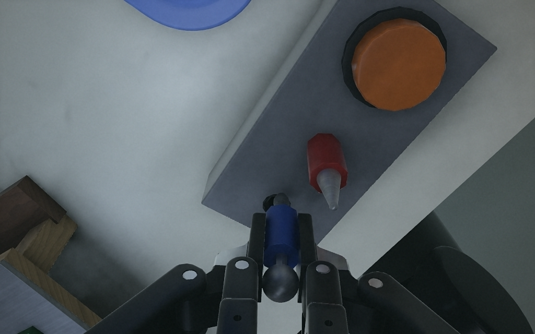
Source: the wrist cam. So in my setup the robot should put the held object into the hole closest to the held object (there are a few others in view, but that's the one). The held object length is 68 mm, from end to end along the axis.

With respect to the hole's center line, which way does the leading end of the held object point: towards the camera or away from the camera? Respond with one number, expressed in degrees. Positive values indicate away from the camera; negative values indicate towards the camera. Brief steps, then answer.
If it were straight, the held object would be seen about 35° from end-on
It's seen about 35° from end-on
Its tail end leans 35 - 35 = 0°
=> 0

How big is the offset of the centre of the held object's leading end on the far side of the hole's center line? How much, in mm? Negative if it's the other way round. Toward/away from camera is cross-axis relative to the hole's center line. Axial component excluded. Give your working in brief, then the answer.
Leading end at [281, 196], hole at [276, 205]
Gap along the axis ≈ 3.2 mm
Pushed straight in, it lands at [281, 192]
Its miss has a component of 13.0 px towards the camera
Scale that way ≈ 1.53 px/mm
Offset = 13.0 / 1.53 = 8.5 mm
=> -8.5

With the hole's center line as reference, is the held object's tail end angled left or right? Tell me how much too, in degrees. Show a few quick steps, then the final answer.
Leading end at [281, 196]
50 mm back along its center line: [280, 265]
If it were straight, that would be at [281, 265]
The difference has a component of 0.9 px left
At about 2.39 px/mm, that's 0.9 / 2.39 = 0.4 mm
Its tail end leans asin(0.4 / 50) = 0° that way
=> 0 degrees

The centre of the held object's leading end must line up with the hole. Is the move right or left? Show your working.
Leading end at [281, 196], hole at [276, 205]
Gap along the axis ≈ 3.2 mm
Pushed straight in, it lands at [281, 192]
Its miss has a component of 4.7 px right
Scale that way ≈ 1.88 px/mm
Offset = 4.7 / 1.88 = 2.5 mm
=> left

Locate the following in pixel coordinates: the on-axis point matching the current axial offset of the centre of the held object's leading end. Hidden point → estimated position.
[276, 209]
